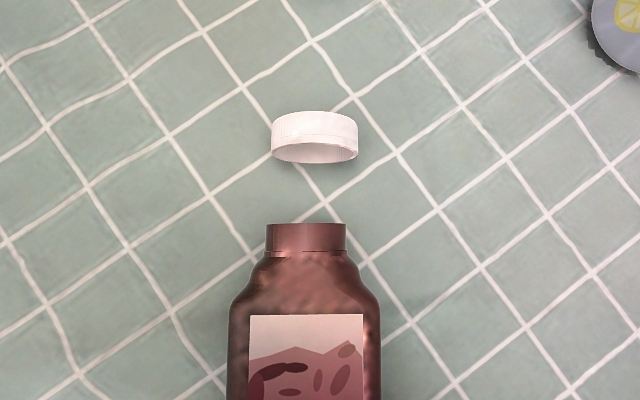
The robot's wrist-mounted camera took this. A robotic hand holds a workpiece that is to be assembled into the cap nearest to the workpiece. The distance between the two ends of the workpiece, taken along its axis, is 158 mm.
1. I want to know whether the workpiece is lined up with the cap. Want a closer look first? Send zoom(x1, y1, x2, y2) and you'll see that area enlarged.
zoom(110, 40, 470, 400)
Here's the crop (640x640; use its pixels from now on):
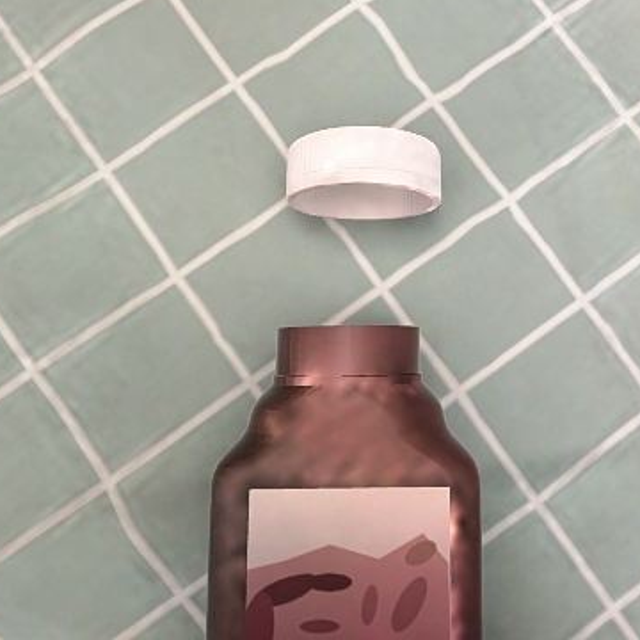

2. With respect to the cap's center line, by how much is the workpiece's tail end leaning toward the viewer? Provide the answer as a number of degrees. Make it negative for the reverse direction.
+1

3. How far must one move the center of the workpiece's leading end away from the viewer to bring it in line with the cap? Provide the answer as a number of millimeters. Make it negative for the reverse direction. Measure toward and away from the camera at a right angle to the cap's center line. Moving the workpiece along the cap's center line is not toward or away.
+2

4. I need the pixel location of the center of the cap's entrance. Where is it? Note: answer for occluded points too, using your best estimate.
(363, 203)

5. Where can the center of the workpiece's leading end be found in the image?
(348, 327)

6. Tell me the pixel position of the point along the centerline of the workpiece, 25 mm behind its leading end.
(348, 428)

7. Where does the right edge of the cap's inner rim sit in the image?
(433, 204)

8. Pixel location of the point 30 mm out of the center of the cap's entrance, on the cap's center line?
(363, 317)

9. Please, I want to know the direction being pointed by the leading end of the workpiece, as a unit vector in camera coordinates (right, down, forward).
[-0.01, -0.99, 0.12]

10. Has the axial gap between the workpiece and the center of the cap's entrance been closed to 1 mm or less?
No

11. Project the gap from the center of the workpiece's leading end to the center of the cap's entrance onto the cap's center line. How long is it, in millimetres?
33 mm

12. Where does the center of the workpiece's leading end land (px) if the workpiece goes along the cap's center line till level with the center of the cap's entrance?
(349, 201)

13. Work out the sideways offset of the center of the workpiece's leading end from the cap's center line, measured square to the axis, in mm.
4 mm
